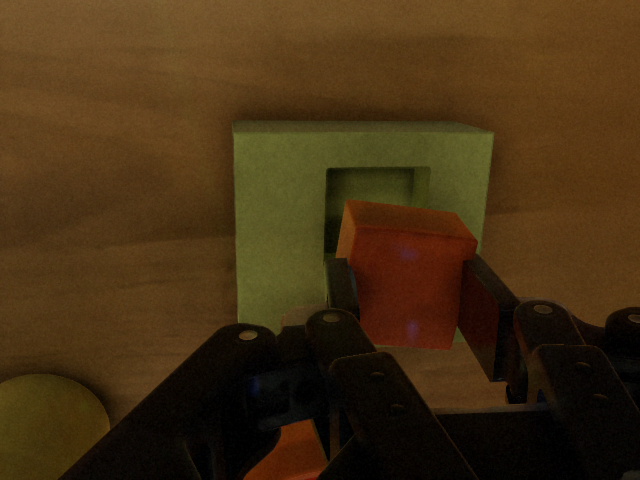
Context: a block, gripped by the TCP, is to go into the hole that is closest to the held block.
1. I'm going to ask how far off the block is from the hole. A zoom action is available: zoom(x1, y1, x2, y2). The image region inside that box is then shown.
zoom(260, 90, 520, 350)
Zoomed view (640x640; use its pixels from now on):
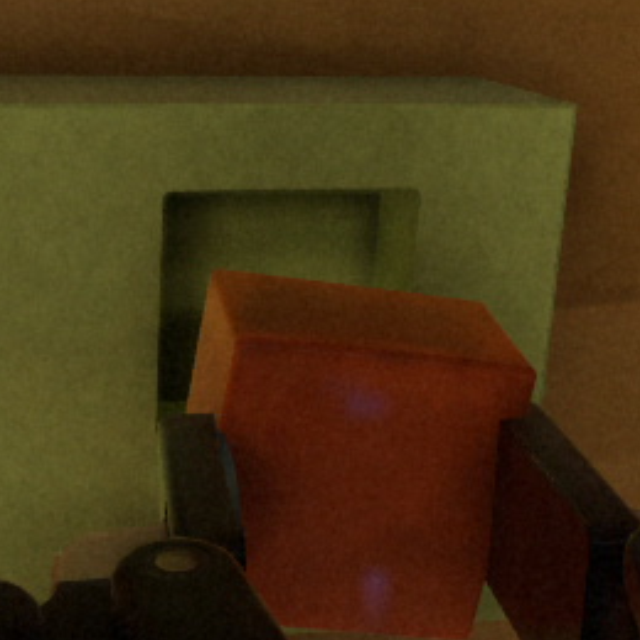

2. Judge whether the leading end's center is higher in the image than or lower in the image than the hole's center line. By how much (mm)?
lower, 9 mm

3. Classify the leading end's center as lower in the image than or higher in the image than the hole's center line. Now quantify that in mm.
lower, 9 mm

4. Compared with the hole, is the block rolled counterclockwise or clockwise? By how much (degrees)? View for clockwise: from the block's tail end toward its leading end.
clockwise, 6.9°

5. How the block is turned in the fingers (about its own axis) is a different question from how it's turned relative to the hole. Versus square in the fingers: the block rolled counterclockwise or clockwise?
clockwise

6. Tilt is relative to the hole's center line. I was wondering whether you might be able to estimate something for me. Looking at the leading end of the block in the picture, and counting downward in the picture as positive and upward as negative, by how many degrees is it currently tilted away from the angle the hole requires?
-2.0°

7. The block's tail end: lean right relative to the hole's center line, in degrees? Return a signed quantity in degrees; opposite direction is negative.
-7.0
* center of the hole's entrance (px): x=286, y=316
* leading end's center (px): x=322, y=409
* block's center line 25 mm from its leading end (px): x=356, y=487
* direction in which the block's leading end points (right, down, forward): [-0.04, -0.35, 0.94]
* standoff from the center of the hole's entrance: 17 mm
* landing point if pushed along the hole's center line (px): x=290, y=371
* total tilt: 7.3°
